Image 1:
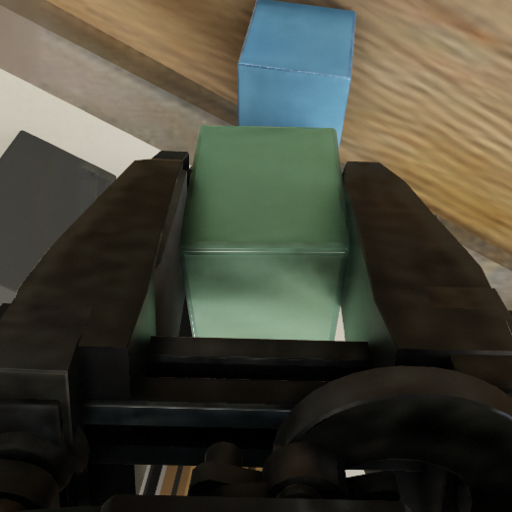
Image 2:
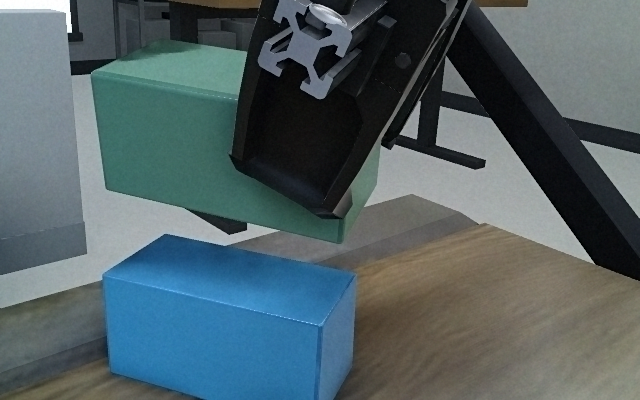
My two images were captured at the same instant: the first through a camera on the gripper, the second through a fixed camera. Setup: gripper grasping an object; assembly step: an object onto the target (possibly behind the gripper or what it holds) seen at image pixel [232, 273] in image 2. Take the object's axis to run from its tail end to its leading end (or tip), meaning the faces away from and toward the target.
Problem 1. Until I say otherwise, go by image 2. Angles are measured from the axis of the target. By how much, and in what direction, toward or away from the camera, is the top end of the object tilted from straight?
10° toward the camera
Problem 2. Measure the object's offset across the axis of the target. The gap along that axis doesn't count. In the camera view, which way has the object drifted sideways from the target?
To the right
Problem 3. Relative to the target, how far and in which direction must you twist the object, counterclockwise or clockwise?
Twist it 2° clockwise.
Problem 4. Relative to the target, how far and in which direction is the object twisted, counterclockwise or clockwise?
It's twisted 2° counterclockwise.
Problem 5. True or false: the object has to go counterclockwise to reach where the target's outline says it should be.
False.
